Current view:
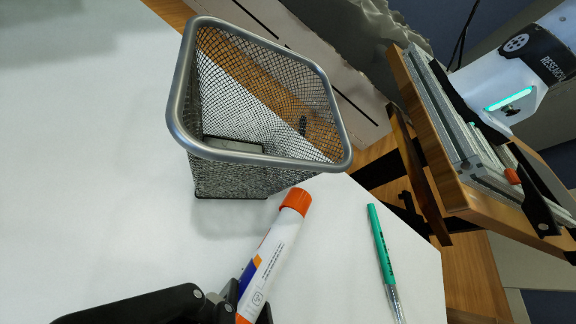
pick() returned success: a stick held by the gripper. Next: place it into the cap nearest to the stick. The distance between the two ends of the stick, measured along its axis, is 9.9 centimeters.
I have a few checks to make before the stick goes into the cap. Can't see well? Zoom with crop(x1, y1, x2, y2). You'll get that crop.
crop(200, 170, 340, 310)
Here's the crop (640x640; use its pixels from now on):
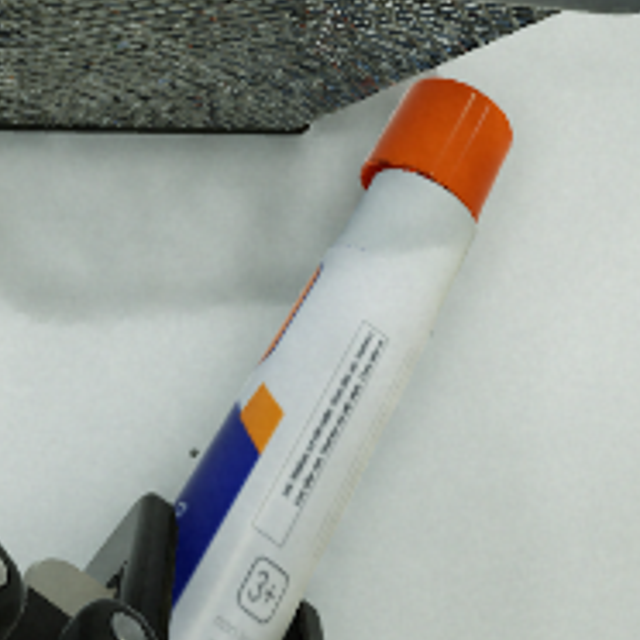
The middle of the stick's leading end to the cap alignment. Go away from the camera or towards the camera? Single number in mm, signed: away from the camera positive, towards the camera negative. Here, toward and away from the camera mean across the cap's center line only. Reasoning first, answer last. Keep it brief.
Leading end at [423, 208], cap at [414, 201]
Gap along the axis ≈ 0.6 mm
Pushed straight in, it lands at [424, 205]
Its miss has a component of 1.3 px towards the camera
Scale that way ≈ 2.12 px/mm
Offset = 1.3 / 2.12 = 0.6 mm
Answer: 0.6
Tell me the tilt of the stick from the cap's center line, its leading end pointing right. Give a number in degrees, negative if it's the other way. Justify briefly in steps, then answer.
Leading end at [423, 208]
50 mm back along its center line: [297, 436]
If it were straight, that would be at [305, 441]
The difference has a component of 8.4 px left
At about 5.75 px/mm, that's 8.4 / 5.75 = 1.5 mm
Its back end leans asin(1.5 / 50) = 2° that way, so its leading end points right
Answer: 2
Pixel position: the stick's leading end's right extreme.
[474, 238]
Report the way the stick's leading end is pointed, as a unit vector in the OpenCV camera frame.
[0.46, -0.62, 0.63]
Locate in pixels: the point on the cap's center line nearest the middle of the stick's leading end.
[413, 203]
